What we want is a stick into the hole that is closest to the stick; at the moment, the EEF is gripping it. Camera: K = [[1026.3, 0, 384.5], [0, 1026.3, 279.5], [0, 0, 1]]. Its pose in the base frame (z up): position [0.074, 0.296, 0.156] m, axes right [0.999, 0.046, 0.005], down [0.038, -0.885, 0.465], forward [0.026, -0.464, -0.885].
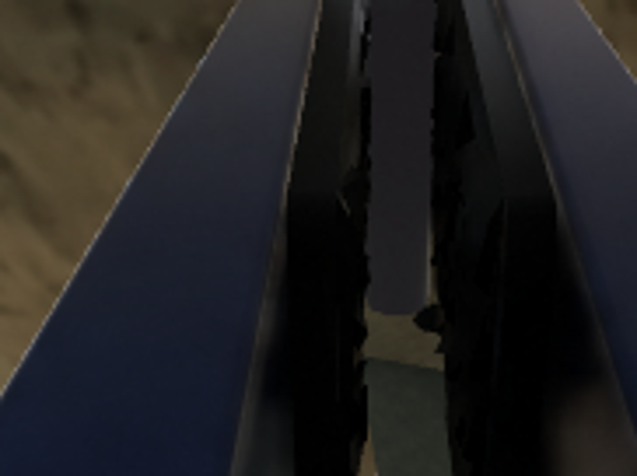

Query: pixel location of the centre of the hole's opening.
[444, 316]

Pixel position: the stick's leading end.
[396, 300]

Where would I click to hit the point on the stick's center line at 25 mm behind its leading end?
[401, 38]

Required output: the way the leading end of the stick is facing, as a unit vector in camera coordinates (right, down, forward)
[-0.01, 0.88, 0.47]

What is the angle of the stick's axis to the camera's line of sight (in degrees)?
61°

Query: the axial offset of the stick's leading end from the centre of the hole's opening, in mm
6.6 mm

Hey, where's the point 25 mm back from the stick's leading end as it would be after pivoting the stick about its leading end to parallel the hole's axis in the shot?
[355, 41]

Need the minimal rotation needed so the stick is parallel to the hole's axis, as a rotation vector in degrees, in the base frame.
[-1, 0, 9]

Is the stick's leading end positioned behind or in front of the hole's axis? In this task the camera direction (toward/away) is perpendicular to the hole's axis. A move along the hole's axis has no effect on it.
in front

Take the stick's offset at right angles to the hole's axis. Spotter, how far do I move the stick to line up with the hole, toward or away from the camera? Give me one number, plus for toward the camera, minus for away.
-7.2 mm

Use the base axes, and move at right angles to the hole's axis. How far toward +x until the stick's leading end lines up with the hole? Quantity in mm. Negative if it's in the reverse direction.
4.1

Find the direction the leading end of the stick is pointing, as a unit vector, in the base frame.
[0.04, -1.00, -0.01]

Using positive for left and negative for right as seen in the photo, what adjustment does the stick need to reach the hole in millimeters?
-4.4 mm

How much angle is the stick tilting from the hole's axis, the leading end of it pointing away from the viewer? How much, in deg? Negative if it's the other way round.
1

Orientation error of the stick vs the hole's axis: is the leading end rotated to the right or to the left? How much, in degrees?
left, 9°
